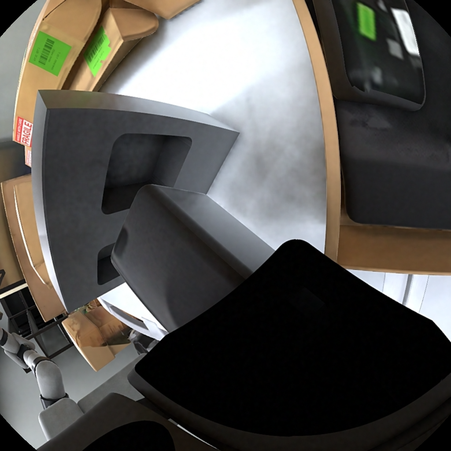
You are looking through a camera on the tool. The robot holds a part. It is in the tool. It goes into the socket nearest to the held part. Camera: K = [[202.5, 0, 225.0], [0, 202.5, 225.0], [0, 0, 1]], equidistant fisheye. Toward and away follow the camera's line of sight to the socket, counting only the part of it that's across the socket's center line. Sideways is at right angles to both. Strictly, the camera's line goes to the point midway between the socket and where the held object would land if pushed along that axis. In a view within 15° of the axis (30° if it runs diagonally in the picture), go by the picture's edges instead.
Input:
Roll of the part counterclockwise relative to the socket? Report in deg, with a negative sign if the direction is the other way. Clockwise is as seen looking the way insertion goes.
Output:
-15
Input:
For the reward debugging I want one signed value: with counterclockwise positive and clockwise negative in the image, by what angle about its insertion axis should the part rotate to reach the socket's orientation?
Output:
15°
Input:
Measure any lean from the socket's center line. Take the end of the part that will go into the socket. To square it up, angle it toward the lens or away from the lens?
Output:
Toward the lens
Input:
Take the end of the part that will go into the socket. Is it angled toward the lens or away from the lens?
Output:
Away from the lens
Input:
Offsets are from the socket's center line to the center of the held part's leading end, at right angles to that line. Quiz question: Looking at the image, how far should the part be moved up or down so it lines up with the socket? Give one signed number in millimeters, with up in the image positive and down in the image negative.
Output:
+15.2 mm
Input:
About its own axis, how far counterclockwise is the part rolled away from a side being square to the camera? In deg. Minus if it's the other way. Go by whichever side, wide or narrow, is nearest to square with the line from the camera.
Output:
30
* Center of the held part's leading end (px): (157, 222)
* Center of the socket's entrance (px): (148, 173)
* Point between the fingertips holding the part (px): (283, 328)
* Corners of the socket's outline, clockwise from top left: (116, 133), (195, 137), (169, 198), (100, 217)
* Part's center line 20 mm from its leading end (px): (183, 247)
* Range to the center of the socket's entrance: 12.0 cm
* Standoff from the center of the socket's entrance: 27.0 mm
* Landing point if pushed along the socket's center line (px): (130, 192)
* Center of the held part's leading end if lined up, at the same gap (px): (177, 200)
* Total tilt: 4°
